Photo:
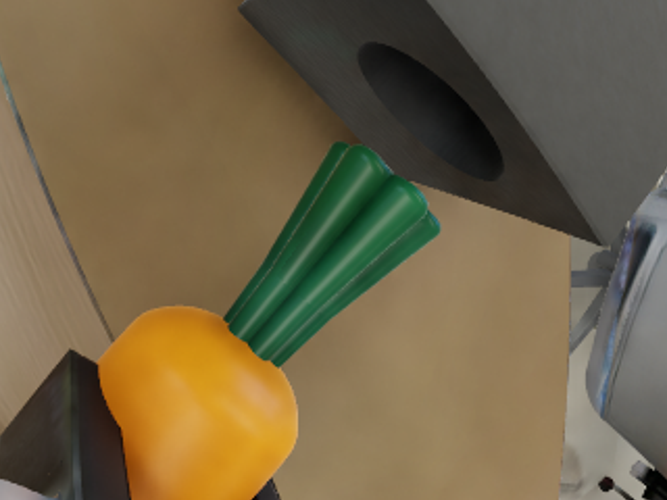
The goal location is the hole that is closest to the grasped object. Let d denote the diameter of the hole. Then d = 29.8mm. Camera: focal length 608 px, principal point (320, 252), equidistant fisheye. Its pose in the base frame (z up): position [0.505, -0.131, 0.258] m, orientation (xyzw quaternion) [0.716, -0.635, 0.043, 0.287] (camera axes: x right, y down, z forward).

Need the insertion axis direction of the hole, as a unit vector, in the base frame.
[0.80, -0.60, 0.00]
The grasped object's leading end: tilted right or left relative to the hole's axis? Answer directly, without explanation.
left
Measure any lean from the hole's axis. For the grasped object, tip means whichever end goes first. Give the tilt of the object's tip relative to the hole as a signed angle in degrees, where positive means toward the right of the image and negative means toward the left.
-2°
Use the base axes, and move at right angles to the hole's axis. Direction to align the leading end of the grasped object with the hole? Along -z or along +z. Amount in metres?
0.005 m -z
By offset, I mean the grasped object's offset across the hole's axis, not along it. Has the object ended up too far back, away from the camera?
No
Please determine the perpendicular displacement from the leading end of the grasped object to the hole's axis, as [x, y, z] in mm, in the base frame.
[0.2, 0.3, -4.6]
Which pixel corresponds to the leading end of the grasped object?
(393, 178)
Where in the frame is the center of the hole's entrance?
(428, 114)
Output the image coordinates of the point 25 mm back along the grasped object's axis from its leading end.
(280, 309)
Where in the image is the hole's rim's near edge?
(451, 87)
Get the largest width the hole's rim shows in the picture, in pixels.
193
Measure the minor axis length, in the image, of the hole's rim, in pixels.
61
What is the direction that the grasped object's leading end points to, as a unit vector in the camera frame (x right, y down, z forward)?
[0.66, -0.75, 0.04]
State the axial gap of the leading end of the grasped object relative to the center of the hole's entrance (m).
0.012
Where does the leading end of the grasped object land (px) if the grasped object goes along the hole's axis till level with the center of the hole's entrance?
(447, 121)
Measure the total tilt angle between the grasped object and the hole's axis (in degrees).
2
